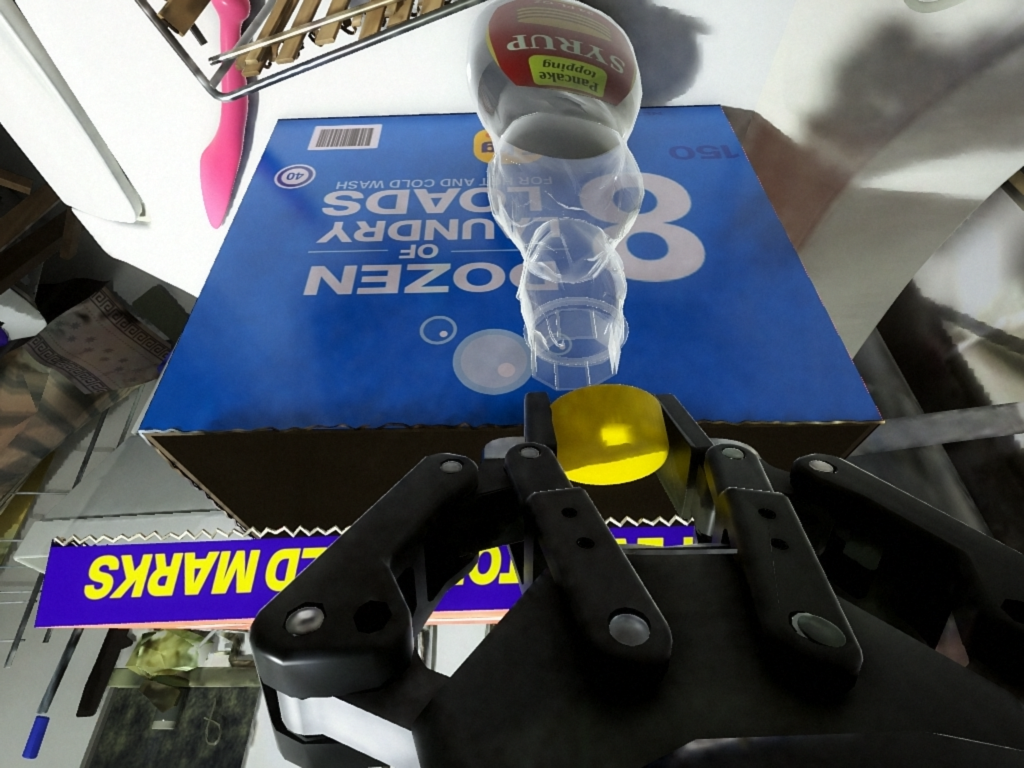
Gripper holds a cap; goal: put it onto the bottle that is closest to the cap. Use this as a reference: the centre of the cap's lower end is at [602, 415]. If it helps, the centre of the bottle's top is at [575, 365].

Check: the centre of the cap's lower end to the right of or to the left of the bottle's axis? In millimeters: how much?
Right, 6.7 mm
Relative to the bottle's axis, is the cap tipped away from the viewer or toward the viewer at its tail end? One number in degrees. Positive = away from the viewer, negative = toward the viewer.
0
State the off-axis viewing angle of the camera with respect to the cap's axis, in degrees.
58°
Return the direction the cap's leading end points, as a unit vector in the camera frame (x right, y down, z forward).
[-0.02, -0.81, 0.58]
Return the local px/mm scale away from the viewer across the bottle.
1.9
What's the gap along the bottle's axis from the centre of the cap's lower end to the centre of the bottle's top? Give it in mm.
20.1 mm
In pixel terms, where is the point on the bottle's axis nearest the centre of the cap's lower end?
[580, 416]
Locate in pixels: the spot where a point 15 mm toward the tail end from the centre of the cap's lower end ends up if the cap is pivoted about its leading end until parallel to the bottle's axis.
[607, 459]
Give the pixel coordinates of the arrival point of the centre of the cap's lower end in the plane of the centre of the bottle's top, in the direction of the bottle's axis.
[595, 364]
